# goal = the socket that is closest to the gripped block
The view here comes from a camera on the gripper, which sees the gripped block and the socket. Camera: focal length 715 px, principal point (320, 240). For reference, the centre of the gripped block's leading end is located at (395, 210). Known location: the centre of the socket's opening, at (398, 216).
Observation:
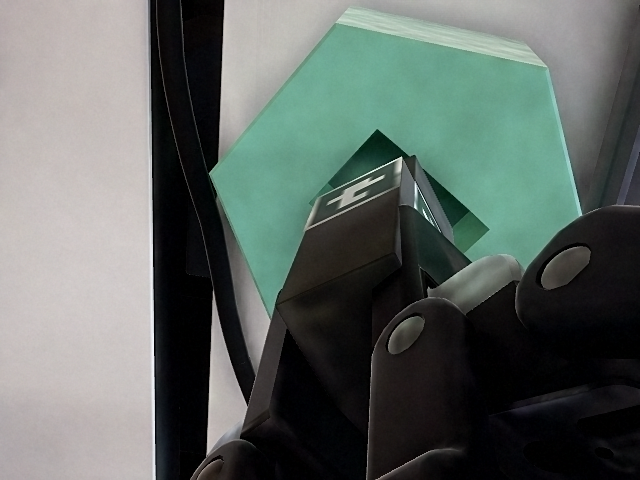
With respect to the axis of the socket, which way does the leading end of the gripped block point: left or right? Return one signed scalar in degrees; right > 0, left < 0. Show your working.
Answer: Leading end at (395, 210)
30 mm back along its center line: (390, 262)
If it were straight, that would be at (390, 266)
The difference has a component of 0.4 px left
At about 5.29 px/mm, that's 0.4 / 5.29 = 0.1 mm
Its tail end leans asin(0.1 / 30) = 0° that way
Answer: 0

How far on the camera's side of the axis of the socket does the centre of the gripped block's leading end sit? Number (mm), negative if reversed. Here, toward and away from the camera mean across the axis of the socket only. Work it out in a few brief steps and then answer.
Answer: Leading end at (395, 210), socket at (398, 216)
Gap along the axis ≈ 2.9 mm
Pushed straight in, it lands at (395, 205)
Its miss has a component of 10.3 px towards the camera
Scale that way ≈ 4.02 px/mm
Offset = 10.3 / 4.02 = 2.6 mm
Answer: 2.6

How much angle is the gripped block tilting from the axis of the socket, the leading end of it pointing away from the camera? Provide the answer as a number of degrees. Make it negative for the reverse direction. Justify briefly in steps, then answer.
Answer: If it were straight, the gripped block would be seen about 21° from end-on
It's seen about 19° from end-on
Its tail end leans 21 - 19 = 2° towards the camera, so its leading end points away from the camera
Answer: 2

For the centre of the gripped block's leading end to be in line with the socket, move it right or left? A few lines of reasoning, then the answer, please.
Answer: Leading end at (395, 210), socket at (398, 216)
Gap along the axis ≈ 2.9 mm
Pushed straight in, it lands at (395, 205)
Its miss has a component of 3.3 px left
Scale that way ≈ 4.32 px/mm
Offset = 3.3 / 4.32 = 0.8 mm
Answer: Right

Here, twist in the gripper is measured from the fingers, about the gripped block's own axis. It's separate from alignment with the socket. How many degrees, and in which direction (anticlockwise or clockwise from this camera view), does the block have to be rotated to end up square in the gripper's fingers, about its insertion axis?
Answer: 14°, anticlockwise

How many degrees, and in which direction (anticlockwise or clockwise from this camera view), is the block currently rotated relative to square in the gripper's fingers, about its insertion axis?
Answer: 14°, clockwise

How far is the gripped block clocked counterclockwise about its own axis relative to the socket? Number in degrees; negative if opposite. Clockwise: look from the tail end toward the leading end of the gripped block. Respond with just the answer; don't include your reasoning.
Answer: -21

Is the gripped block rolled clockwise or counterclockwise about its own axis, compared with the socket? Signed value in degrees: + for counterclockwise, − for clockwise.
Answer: -21
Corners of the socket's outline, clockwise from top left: (377, 128), (490, 229), (416, 296), (307, 203)
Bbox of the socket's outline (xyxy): [307, 128, 490, 296]
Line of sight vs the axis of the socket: 21 degrees
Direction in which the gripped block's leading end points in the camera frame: [0.13, -0.37, 0.92]
